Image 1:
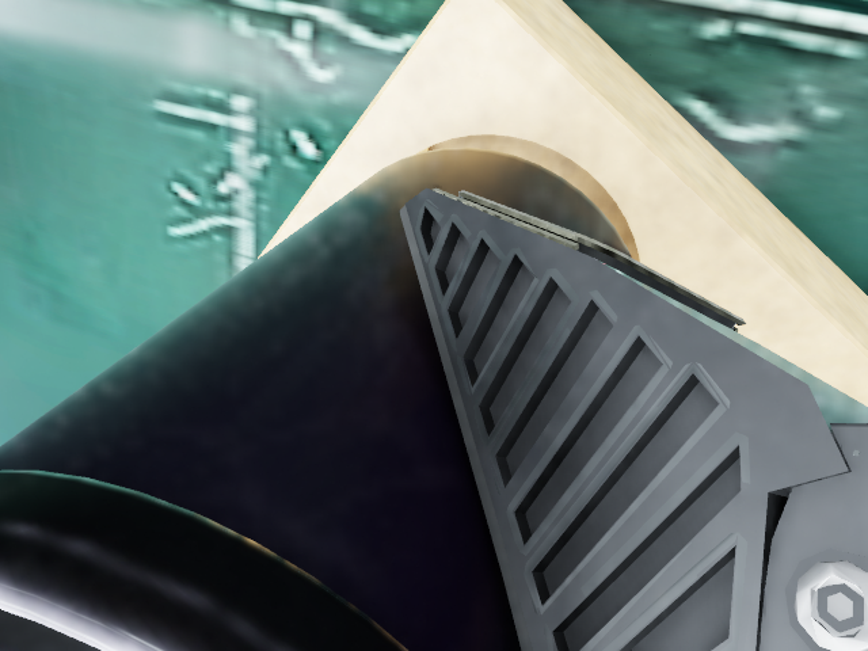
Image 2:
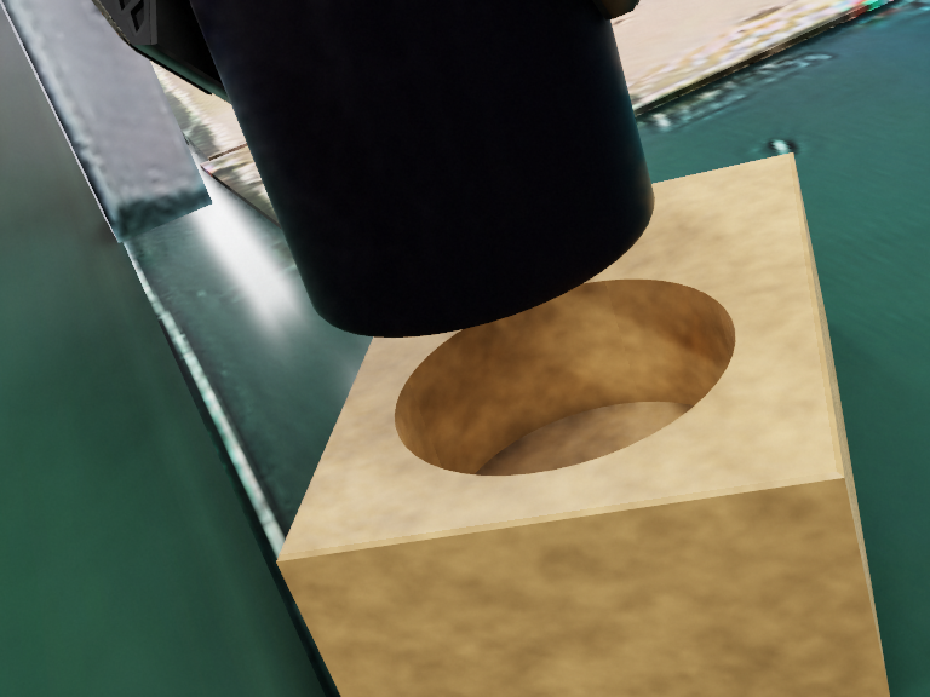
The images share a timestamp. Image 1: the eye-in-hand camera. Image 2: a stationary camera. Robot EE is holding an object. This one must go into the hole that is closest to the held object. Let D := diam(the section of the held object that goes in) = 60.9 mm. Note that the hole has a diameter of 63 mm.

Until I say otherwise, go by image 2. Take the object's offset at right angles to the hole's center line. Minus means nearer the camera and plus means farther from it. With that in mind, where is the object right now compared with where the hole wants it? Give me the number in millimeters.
+1 mm
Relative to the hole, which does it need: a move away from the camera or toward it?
toward
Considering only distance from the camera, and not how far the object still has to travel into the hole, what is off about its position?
It is too far from the camera
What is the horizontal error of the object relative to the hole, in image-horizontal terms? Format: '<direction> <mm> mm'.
left 7 mm
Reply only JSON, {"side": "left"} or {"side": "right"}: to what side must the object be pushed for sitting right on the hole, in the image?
{"side": "right"}
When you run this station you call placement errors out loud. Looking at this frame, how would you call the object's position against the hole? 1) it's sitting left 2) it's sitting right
1
